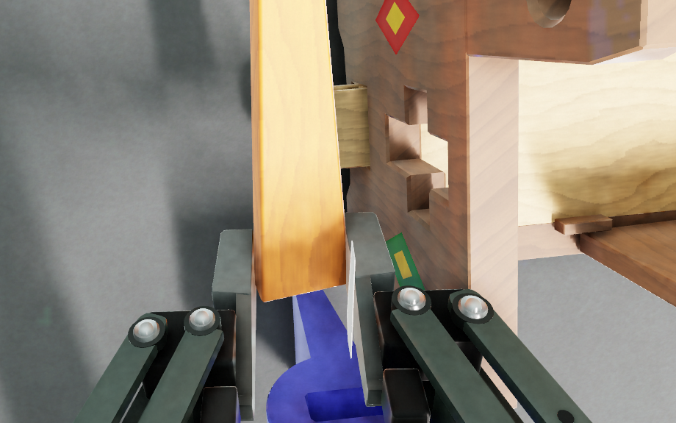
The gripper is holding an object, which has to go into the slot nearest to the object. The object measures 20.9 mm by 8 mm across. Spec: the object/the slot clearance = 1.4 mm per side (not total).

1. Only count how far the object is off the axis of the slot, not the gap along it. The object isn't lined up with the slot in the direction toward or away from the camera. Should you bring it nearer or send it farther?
Farther
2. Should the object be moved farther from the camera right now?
Yes
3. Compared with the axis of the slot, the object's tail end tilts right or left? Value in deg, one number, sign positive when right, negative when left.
0
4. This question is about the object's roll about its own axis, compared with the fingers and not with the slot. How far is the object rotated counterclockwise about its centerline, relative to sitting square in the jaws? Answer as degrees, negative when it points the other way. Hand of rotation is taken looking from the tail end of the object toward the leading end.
15
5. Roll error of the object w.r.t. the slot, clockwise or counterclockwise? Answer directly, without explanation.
Counterclockwise
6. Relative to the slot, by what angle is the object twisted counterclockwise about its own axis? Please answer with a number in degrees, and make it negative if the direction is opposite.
8
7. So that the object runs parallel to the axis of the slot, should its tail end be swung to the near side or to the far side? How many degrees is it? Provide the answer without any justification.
Far side, 12°
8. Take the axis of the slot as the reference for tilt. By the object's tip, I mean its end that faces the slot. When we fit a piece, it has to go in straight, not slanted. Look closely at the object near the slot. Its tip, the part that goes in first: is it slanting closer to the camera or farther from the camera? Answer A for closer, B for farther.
B
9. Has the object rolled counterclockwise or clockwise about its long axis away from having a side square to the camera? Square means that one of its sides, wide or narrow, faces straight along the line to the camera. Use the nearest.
Counterclockwise
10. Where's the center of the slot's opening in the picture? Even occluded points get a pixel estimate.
x=355, y=402
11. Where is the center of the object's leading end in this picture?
x=302, y=284
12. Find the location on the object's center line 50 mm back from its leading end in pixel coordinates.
x=290, y=74
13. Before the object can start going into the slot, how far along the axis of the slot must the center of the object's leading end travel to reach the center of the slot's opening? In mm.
33.0 mm
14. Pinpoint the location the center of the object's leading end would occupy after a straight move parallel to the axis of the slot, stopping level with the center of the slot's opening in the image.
x=308, y=414
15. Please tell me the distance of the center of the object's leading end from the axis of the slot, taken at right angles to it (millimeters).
12.4 mm
